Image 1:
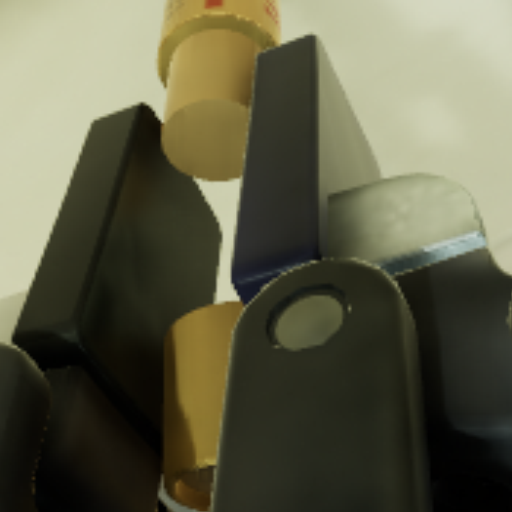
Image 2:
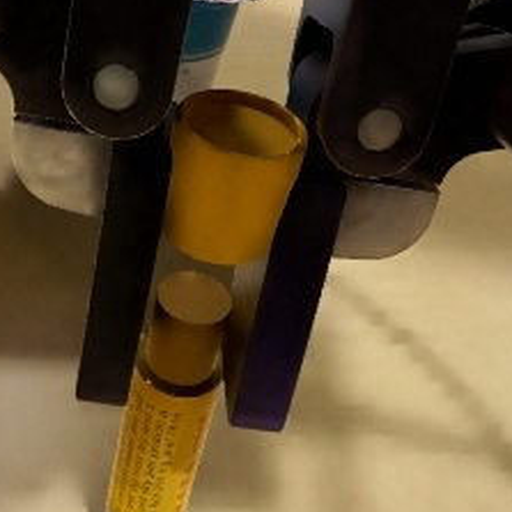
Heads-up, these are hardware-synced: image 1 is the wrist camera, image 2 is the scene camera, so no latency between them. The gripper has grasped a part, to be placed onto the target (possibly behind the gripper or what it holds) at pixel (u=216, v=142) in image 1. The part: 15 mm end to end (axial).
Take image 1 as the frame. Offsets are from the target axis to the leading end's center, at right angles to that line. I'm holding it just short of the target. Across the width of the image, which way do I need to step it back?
To the left.
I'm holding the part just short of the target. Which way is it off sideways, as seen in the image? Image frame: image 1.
Right.
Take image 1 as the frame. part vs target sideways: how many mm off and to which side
3.1 mm, right
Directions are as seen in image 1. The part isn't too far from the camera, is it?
Yes, it is.
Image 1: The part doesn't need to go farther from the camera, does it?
No, it doesn't.
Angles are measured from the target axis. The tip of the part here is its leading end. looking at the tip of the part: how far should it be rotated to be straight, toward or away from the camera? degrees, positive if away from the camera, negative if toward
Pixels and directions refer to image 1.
+5°
